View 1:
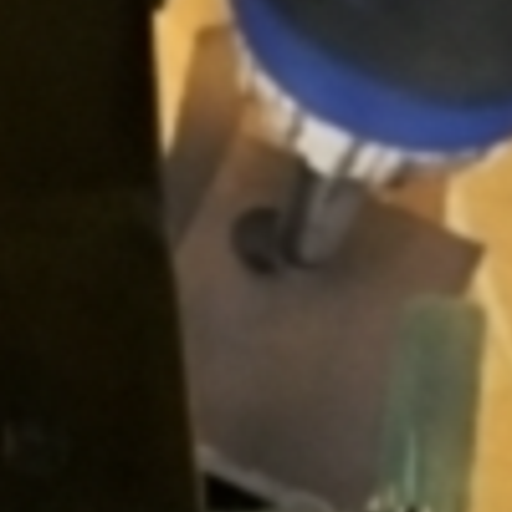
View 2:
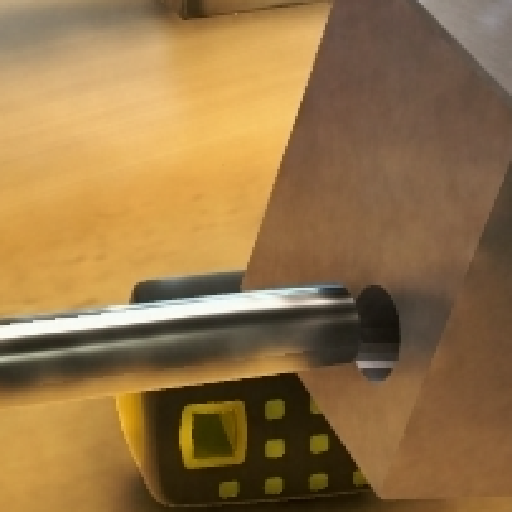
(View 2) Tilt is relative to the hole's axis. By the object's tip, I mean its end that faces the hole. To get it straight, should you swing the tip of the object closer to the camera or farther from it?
farther
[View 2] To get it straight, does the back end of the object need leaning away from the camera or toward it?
Toward the camera
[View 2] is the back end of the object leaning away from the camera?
yes
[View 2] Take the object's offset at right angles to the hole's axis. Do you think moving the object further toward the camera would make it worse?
No
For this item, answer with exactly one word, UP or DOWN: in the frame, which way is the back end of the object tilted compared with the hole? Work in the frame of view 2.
DOWN
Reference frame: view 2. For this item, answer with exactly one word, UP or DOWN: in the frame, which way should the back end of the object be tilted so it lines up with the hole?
UP
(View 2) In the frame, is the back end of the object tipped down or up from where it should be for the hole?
down
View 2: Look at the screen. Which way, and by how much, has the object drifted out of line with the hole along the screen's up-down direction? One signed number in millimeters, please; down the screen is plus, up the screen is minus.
-0.9 mm
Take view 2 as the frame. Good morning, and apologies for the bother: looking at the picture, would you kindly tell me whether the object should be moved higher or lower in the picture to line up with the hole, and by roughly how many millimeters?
Lower, by 0.9 mm
